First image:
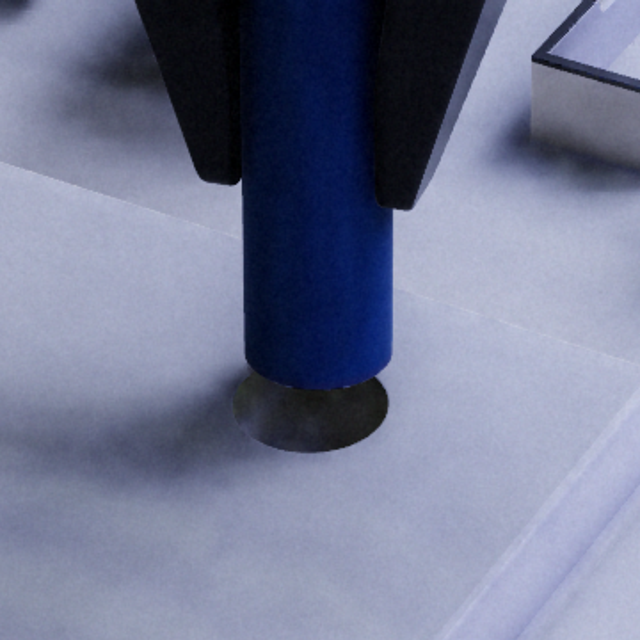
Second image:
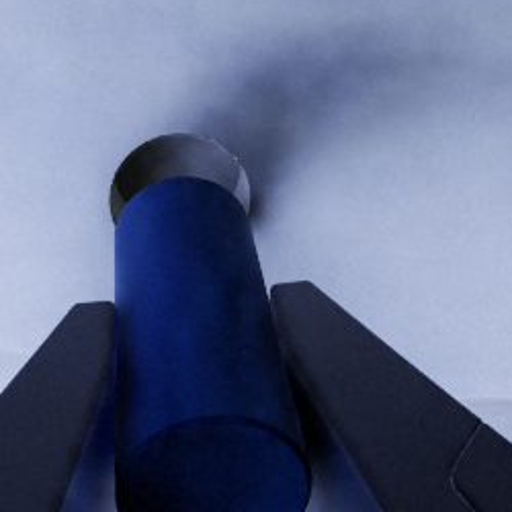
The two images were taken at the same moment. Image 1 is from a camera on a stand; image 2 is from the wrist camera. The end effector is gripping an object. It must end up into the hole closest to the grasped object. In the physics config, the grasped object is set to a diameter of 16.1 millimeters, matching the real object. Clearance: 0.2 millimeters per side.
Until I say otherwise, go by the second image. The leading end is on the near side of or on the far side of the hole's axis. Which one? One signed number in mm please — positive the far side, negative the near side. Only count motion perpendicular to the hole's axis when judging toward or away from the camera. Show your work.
The second image: leading end at (182, 236), hole at (179, 200)
The first image: leading end at (318, 354), hole at (310, 403)
Let g be the gap along the axis, d the offset away from the second image's camera, and s the offset to the right in the second image
s ≈ -0.1 mm
In the second image it looks 4.4 mm out along the axis: 0.32 g + 0.95 d = 4.4
In the first image it looks 5.3 mm out along the axis: 0.79 g + 0.59 d + 0.18 s = 5.3
Solving: g = 4.4 mm, d = 3.2 mm
=> 3.2
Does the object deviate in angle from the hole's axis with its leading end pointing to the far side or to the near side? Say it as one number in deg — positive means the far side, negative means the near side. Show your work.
Leading end at (182, 236)
30 mm back along its center line: (199, 373)
If it were straight, that would be at (191, 344)
The difference has a component of 30.4 px to the far side
At about 9.23 px/mm, that's 30.4 / 9.23 = 3.3 mm
Its tail end leans asin(3.3 / 30) = 6° that way, so its leading end points to the near side
=> -6
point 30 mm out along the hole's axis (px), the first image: (305, 177)
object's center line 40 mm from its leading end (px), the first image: (317, 25)
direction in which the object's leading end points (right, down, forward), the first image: [0.01, 0.85, 0.52]
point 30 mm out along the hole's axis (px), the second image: (188, 296)
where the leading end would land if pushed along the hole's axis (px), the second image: (181, 224)
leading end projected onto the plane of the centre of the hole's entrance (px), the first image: (319, 386)
